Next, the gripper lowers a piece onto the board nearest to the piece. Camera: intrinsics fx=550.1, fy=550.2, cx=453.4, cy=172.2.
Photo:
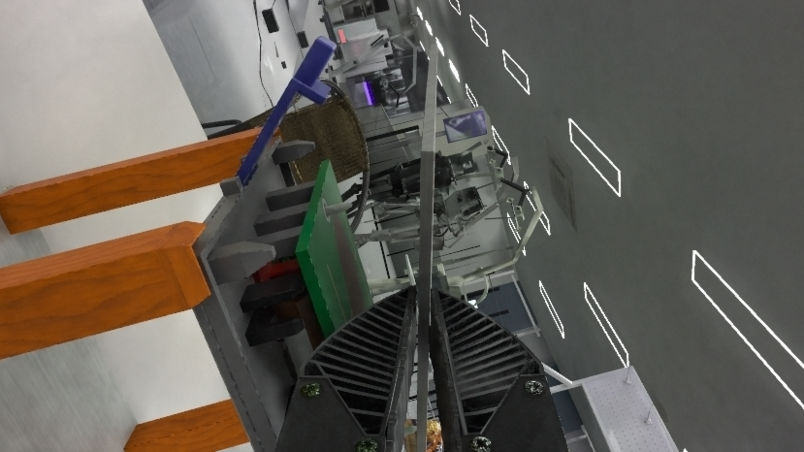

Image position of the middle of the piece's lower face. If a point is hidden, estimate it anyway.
(423, 239)
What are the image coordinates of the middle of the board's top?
(364, 330)
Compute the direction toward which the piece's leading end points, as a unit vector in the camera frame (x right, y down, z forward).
[-1.00, -0.03, -0.03]
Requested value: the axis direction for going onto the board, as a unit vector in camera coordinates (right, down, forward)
[-0.97, 0.25, -0.07]
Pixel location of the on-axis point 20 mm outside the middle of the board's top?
(409, 317)
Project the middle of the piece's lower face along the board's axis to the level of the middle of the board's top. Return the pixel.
(347, 259)
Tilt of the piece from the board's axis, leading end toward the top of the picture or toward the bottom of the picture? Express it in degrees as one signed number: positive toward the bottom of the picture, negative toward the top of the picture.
-16
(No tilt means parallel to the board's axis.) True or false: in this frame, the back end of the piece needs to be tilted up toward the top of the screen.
True
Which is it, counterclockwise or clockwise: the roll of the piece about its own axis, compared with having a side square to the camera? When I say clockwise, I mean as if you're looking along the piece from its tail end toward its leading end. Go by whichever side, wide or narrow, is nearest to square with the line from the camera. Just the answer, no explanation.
counterclockwise
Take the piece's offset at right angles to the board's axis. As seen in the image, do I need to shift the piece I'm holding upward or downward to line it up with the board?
downward
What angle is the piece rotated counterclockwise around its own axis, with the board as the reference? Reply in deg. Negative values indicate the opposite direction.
8
